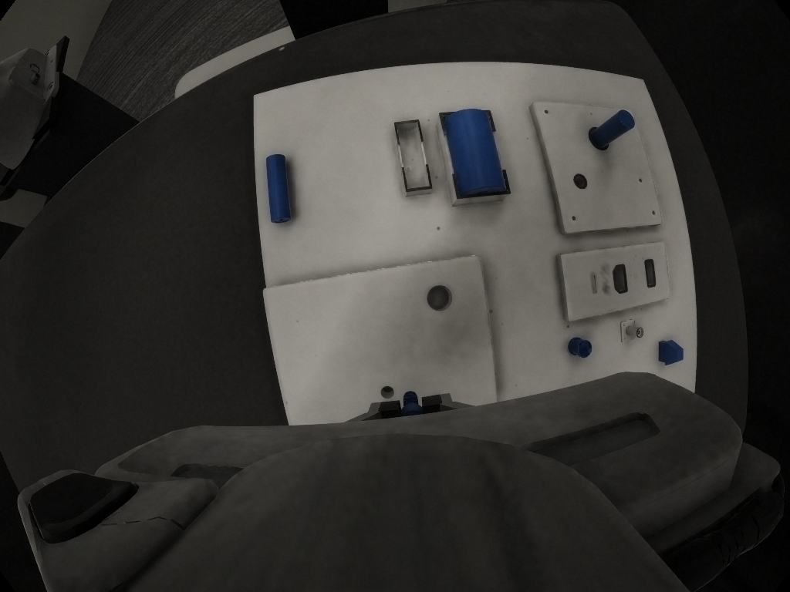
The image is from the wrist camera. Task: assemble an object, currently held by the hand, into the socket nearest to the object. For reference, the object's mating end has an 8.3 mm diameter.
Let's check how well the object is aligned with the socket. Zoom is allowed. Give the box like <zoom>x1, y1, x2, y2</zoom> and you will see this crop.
<zoom>370, 340, 470, 440</zoom>
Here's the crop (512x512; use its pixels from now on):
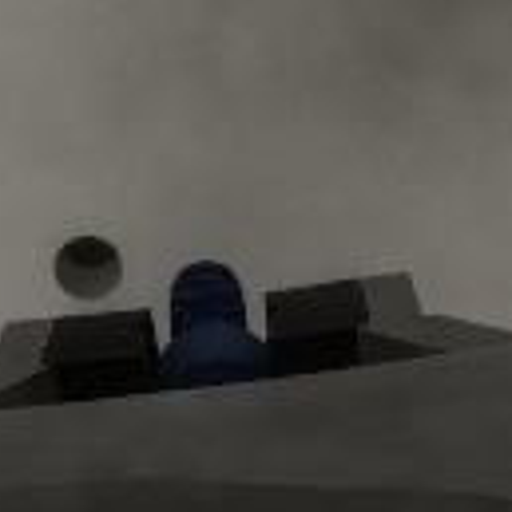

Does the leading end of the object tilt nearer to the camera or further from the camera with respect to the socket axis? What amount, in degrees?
nearer, 6°

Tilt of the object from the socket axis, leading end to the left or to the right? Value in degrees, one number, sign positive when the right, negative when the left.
0

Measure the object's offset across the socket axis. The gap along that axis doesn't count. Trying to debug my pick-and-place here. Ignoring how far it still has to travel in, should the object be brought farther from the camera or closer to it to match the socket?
Farther

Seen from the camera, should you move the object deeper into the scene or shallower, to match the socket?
Deeper
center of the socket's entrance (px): (88, 268)
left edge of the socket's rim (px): (54, 269)
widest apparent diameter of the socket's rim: 67 px
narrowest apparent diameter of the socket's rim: 62 px
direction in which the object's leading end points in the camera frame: [-0.01, -0.13, 0.99]
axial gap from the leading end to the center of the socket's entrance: 0.0345 m
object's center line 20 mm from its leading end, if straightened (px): (215, 356)
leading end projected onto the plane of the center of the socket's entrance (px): (194, 209)
